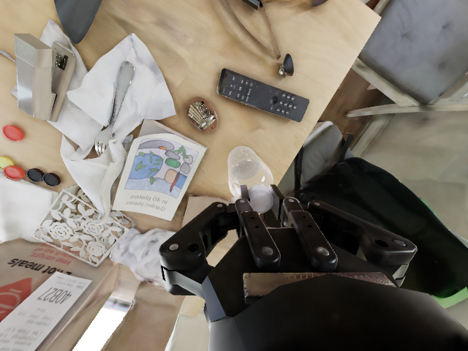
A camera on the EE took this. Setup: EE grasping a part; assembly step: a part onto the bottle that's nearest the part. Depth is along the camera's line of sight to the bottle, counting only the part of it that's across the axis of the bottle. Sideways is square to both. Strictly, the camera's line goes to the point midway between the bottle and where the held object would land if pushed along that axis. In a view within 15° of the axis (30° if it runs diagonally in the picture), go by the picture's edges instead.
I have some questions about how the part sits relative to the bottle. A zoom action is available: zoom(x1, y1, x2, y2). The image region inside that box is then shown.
zoom(220, 140, 320, 240)
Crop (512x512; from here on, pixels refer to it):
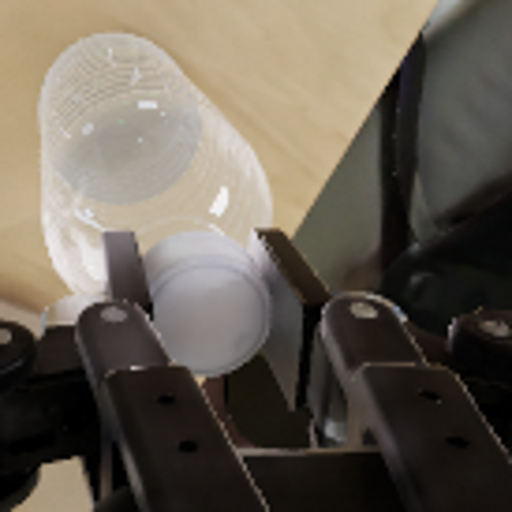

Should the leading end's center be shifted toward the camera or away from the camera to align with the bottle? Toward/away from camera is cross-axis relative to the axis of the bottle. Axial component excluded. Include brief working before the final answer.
Leading end at (194,293), bottle at (178,273)
Gap along the axis ≈ 14.2 mm
Pushed straight on, it lands at (182,265)
Its miss has a component of 6.1 px toward the camera
Scale that way ≈ 3.98 px/mm
Offset = 6.1 / 3.98 = 1.5 mm
Answer: Away

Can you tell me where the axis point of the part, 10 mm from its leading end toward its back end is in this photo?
(203,315)

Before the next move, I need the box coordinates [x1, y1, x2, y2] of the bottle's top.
[118, 217, 237, 326]

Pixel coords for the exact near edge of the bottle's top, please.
(156,221)

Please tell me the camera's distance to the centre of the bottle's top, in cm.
18.2 cm

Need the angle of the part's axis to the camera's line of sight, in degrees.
28°

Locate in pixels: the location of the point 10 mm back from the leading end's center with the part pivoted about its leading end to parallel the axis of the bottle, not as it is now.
(203,315)

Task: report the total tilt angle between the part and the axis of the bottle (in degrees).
1°
